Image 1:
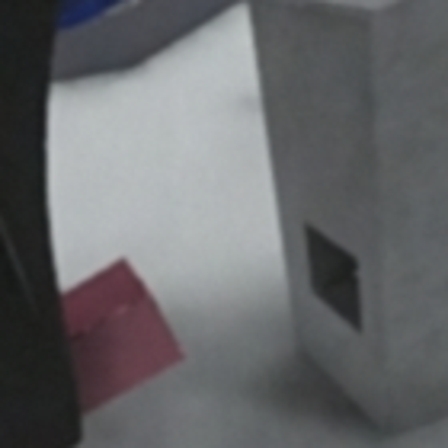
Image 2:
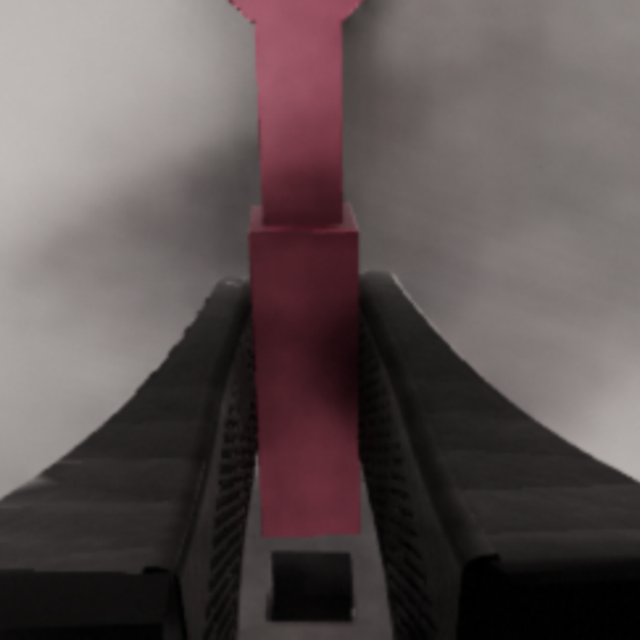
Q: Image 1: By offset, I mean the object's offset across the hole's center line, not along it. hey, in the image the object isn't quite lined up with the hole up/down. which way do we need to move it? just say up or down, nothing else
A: down

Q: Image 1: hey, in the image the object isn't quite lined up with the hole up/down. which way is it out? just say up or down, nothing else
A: up

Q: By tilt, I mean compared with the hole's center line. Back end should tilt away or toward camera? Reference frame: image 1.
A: toward

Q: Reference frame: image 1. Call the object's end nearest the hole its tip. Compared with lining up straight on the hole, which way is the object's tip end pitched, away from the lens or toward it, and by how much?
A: Toward the lens, 5°

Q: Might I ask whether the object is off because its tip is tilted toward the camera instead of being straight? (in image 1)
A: Yes

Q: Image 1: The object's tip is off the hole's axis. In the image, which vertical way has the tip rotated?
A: Up

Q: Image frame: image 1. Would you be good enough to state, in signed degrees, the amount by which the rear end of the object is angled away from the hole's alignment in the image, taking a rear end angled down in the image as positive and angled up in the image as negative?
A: +8°

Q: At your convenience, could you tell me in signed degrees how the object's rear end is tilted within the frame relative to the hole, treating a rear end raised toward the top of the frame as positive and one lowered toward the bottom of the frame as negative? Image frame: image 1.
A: -8°

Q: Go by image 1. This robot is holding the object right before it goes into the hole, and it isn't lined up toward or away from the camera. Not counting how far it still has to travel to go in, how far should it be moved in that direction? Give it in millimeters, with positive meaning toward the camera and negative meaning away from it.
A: -3.7 mm

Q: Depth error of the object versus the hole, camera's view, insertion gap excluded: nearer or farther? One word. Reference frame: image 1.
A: nearer

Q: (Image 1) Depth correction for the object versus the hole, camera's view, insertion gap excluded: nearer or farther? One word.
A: farther
